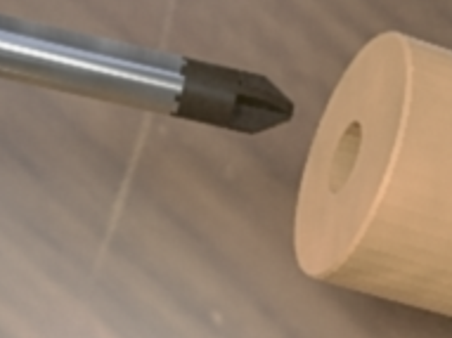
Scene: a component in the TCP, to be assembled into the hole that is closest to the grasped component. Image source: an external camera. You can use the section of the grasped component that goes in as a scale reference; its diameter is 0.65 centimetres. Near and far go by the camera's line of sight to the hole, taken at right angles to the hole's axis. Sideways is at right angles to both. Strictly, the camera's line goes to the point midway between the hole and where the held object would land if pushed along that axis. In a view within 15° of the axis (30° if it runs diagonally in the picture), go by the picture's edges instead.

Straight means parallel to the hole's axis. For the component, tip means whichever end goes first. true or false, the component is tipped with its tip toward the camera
true
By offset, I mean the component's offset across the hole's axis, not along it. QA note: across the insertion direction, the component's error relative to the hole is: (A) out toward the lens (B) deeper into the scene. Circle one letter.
B
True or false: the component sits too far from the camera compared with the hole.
True
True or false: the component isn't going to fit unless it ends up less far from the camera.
True
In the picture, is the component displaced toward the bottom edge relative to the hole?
No
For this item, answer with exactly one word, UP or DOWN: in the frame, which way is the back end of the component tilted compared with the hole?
DOWN
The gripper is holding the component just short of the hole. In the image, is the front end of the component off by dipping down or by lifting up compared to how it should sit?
up
